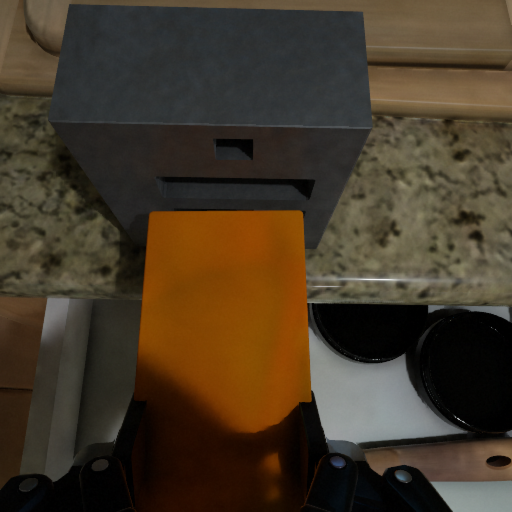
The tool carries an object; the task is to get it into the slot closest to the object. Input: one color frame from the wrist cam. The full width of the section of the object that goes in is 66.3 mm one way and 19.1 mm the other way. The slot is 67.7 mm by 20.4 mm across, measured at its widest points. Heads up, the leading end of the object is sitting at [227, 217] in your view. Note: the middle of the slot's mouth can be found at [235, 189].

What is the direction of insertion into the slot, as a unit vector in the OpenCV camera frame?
[0.01, -0.95, 0.31]

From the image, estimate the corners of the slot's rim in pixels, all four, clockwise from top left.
[153, 176], [315, 179], [309, 200], [162, 197]

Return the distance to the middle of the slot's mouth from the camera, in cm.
19.8 cm

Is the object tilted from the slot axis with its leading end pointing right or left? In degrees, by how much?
left, 1°

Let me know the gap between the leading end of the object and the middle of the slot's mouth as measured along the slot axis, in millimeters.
11 mm

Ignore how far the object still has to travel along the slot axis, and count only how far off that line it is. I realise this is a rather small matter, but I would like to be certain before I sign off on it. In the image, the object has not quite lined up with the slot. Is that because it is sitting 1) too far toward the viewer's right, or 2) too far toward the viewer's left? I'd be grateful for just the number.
2

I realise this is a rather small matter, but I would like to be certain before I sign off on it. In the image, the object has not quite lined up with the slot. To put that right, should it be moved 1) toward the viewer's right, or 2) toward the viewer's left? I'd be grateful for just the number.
1

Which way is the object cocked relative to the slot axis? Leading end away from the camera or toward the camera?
toward

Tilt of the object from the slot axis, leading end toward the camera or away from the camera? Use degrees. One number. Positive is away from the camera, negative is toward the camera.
-2

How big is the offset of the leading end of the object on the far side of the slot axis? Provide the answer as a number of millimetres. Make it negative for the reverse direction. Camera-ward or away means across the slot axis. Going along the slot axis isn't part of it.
7

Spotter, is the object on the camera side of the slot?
No

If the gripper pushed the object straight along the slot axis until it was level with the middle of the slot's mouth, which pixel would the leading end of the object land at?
[228, 195]
